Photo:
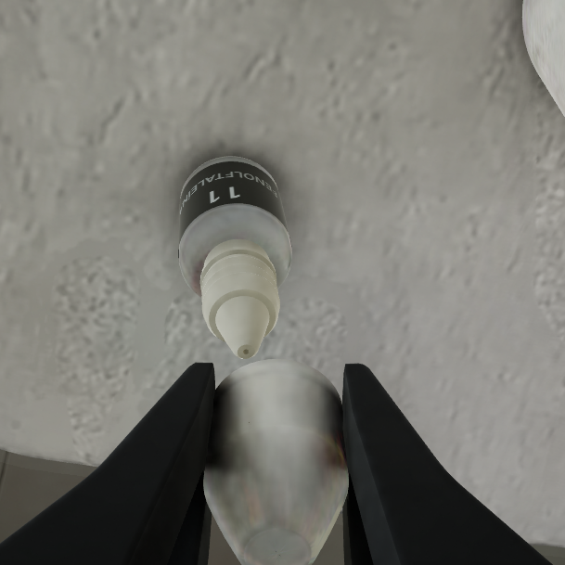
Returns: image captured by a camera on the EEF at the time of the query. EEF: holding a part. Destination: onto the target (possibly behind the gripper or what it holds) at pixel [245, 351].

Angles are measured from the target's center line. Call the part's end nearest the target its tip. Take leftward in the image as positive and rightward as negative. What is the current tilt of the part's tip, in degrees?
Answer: -3.0°

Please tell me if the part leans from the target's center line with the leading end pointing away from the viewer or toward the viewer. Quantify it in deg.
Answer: away, 4.4°

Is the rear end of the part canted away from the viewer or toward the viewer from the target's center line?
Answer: toward
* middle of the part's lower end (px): (275, 414)
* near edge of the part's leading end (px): (272, 357)
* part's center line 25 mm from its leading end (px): (277, 549)
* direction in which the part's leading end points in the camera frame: [-0.05, -0.38, 0.92]
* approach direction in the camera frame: [-0.11, -0.45, 0.89]
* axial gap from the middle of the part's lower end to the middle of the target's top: 15 mm
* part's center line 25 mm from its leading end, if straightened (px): (289, 560)
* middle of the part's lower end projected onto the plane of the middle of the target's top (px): (269, 350)
